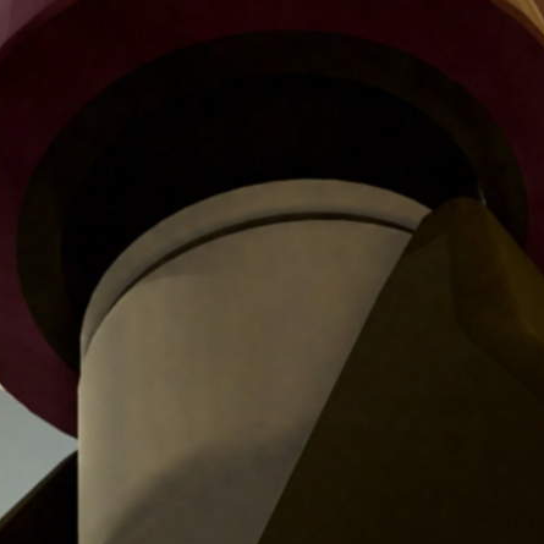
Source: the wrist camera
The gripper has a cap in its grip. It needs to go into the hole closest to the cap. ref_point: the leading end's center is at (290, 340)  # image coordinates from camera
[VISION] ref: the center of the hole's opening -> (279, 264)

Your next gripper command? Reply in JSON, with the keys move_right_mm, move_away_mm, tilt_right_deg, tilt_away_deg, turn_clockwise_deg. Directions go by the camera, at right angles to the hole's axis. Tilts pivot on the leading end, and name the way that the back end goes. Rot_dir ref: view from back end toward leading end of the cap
{"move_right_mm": 0.1, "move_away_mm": -4.5, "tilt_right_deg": -1, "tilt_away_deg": -3, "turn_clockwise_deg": 0}
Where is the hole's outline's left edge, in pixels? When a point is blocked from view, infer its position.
(67, 296)
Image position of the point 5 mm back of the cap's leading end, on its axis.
(299, 389)
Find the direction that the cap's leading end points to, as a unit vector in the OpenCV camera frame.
[-0.16, -0.72, 0.67]
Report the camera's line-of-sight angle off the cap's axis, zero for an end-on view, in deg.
47
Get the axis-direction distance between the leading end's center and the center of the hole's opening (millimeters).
4
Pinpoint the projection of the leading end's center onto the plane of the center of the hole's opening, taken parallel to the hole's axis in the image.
(285, 309)
